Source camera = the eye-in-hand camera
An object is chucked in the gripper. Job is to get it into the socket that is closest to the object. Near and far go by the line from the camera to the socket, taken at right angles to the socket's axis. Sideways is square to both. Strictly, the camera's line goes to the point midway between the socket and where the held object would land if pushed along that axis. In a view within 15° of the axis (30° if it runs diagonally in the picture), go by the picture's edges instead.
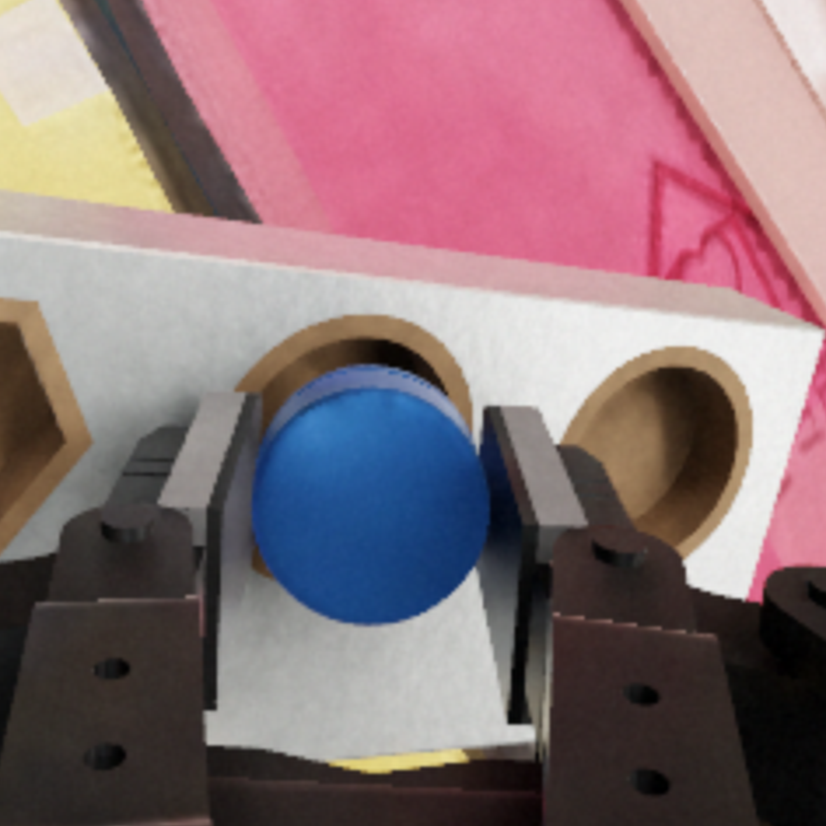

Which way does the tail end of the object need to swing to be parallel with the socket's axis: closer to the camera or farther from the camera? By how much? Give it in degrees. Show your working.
Leading end at (368, 475)
10 mm back along its center line: (368, 494)
If it were straight, that would be at (401, 510)
The difference has a component of 28.7 px closer to the camera
At about 6.34 px/mm, that's 28.7 / 6.34 = 4.5 mm
Its tail end leans asin(4.5 / 10) = 27° that way, so its leading end points farther from the camera
So: farther, 27°
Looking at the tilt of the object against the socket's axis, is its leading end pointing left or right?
right
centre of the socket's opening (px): (347, 452)
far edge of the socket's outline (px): (413, 522)
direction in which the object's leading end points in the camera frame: [-0.01, 0.01, 1.00]
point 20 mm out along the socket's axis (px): (411, 520)
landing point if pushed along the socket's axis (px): (343, 450)
